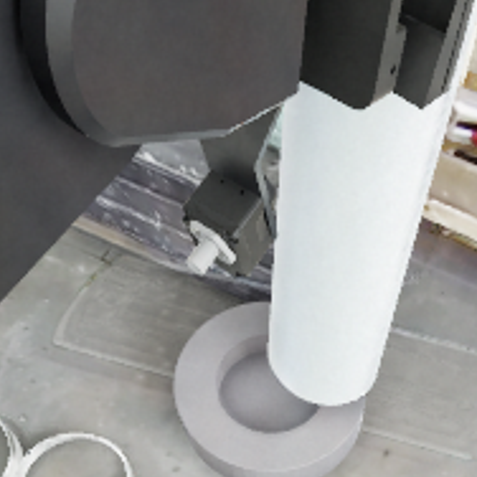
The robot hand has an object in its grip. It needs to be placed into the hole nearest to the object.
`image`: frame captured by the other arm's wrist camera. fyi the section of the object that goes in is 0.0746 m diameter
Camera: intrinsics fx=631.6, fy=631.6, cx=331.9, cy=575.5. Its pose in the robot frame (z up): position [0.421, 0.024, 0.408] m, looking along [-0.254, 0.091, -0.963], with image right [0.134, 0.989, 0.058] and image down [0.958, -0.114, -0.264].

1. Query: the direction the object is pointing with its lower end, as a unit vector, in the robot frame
[0.17, -0.11, -0.98]
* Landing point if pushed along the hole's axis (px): (322, 369)
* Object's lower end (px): (323, 361)
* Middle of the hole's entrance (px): (271, 382)
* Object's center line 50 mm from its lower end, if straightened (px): (326, 311)

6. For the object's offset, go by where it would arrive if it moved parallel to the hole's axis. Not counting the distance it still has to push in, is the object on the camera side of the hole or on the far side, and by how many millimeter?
On the far side, 11.4 mm.
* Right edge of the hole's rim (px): (327, 383)

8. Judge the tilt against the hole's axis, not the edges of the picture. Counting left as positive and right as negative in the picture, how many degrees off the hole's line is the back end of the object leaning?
-5°

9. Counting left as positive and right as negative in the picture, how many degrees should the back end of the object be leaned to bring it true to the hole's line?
5°

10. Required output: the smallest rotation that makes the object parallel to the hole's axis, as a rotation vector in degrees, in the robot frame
[6, 10, 0]

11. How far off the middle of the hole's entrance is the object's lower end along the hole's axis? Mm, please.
Can't tell exactly at this size: about 0 to 25 mm. A closer look would help.
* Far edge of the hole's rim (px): (272, 334)

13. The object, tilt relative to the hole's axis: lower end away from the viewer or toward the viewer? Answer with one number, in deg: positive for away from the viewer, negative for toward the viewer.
-11

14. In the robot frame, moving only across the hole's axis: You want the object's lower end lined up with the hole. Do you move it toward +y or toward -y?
-y
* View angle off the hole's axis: 32°
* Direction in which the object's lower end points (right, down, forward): [-0.14, 0.44, 0.89]

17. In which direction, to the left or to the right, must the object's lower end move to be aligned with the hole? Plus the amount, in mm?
Left, 34.7 mm

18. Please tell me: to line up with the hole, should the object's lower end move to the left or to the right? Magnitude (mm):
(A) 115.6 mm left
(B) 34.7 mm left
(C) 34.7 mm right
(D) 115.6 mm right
B
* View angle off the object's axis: 45°
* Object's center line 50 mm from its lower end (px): (333, 300)
